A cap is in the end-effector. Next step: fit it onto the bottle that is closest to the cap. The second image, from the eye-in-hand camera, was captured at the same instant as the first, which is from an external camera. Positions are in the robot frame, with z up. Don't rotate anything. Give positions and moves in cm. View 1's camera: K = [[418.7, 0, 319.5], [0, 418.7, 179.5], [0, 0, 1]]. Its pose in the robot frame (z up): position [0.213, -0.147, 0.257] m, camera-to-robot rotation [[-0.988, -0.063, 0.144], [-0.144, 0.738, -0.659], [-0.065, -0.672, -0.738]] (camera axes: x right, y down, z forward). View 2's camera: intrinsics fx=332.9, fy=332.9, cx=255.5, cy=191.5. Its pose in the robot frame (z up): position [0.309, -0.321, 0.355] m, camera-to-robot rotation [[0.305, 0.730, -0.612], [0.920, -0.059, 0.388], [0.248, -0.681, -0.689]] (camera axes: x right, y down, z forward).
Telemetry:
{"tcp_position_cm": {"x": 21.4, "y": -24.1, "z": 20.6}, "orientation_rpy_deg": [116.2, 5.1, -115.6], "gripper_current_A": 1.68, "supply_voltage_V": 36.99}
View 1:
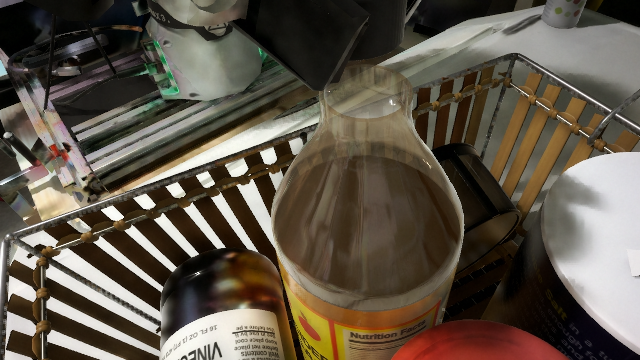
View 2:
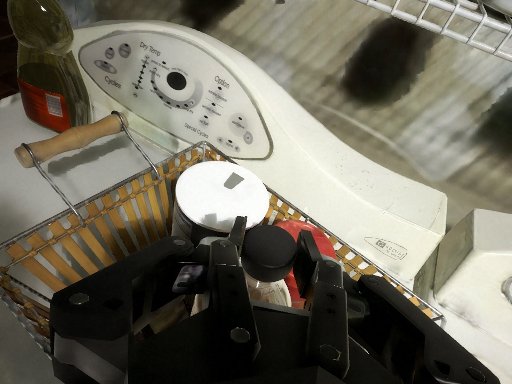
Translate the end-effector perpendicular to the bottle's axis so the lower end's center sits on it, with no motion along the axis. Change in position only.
{"x": -0.6, "y": 0.3, "z": 0.0}

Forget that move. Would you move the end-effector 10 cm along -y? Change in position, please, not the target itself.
{"x": 0.0, "y": -10.0, "z": 0.0}
